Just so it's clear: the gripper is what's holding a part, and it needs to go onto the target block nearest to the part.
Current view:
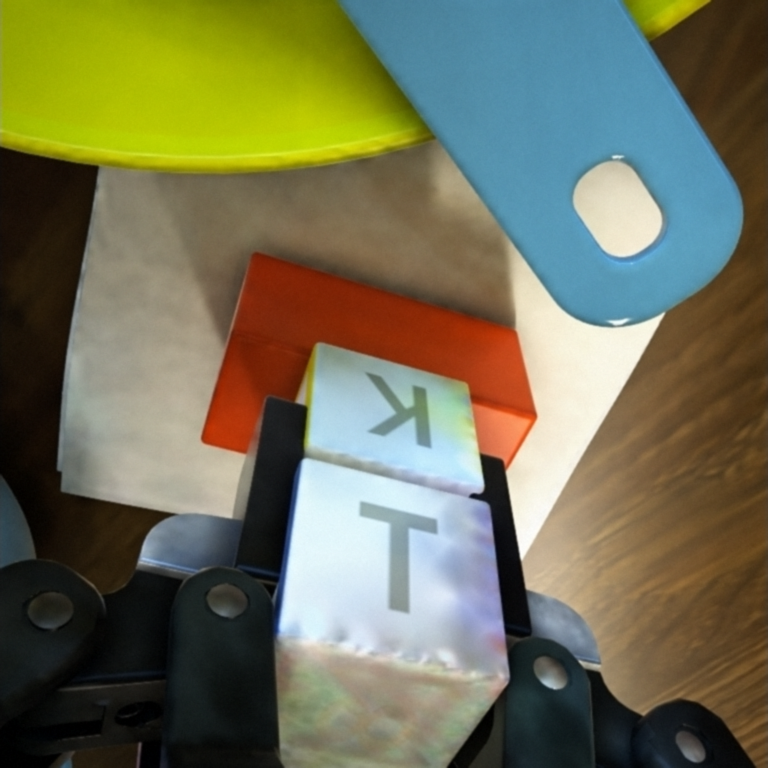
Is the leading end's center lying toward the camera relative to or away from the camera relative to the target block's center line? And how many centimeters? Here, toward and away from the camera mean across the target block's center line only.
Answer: Toward, 0.2 cm
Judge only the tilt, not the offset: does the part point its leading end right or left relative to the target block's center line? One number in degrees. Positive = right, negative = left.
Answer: 1.0
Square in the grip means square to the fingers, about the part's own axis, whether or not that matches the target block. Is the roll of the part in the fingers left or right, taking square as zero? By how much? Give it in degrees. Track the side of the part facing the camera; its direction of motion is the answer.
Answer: Left, 0.4°
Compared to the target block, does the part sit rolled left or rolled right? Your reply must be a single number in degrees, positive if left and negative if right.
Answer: 0.2
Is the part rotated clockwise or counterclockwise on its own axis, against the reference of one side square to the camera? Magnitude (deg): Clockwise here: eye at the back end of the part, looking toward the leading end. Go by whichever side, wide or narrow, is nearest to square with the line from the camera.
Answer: Clockwise, 16.5°
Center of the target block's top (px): (369, 529)
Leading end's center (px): (368, 542)
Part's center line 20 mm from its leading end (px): (363, 650)
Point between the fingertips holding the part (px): (371, 465)
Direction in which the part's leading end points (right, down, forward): [0.01, -0.60, 0.80]
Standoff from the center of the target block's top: 0.5 cm
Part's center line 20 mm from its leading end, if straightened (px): (366, 650)
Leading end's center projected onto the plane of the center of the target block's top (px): (368, 519)
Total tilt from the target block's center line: 1.0°
